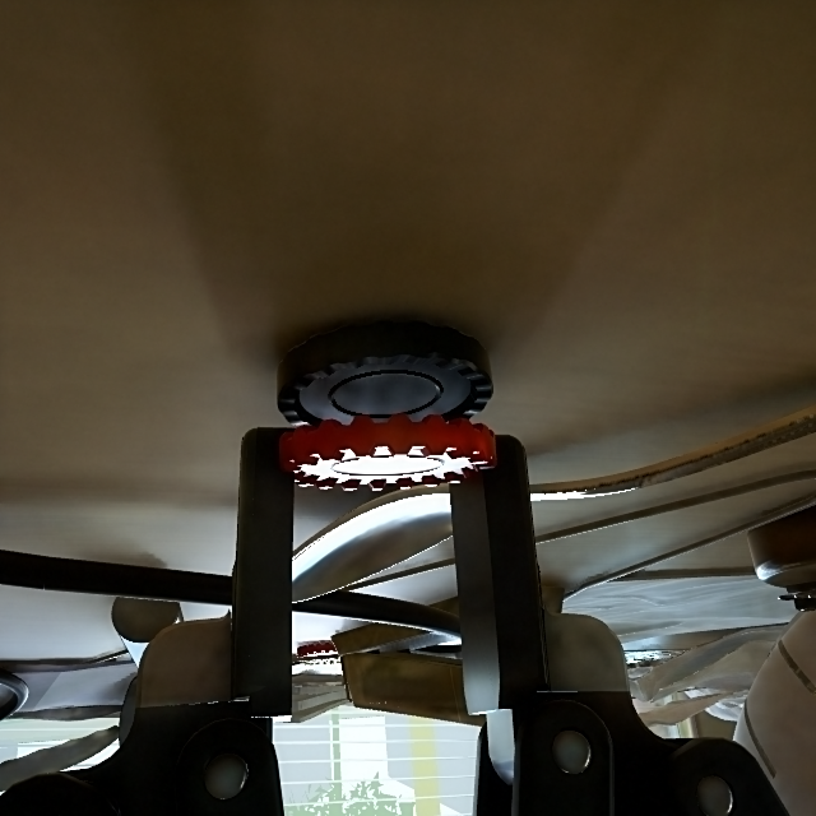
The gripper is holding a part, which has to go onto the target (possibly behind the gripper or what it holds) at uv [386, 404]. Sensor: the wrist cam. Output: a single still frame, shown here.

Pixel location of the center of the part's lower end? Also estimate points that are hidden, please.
(386, 438)
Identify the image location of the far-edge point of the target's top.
(389, 442)
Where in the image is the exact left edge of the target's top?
(277, 412)
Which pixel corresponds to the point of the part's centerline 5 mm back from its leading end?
(387, 472)
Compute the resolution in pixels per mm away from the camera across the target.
2.7
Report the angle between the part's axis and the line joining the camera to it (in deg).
78
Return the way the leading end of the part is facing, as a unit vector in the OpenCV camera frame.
[-0.04, -0.97, 0.24]
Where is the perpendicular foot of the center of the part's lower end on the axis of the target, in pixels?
(388, 434)
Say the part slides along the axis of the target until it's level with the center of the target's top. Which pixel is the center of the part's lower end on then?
(384, 409)
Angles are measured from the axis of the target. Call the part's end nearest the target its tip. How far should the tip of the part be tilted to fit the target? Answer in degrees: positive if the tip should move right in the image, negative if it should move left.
-2°
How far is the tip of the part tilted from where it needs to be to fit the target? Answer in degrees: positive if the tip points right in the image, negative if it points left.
+2°
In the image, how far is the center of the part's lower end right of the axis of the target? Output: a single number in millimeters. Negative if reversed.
0
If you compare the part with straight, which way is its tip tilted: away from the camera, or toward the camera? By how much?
Toward the camera, 9 degrees
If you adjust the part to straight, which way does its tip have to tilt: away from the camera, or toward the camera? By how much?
Away from the camera, 9 degrees
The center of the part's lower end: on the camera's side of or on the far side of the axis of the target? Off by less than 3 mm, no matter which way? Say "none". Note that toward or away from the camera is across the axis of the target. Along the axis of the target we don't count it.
none
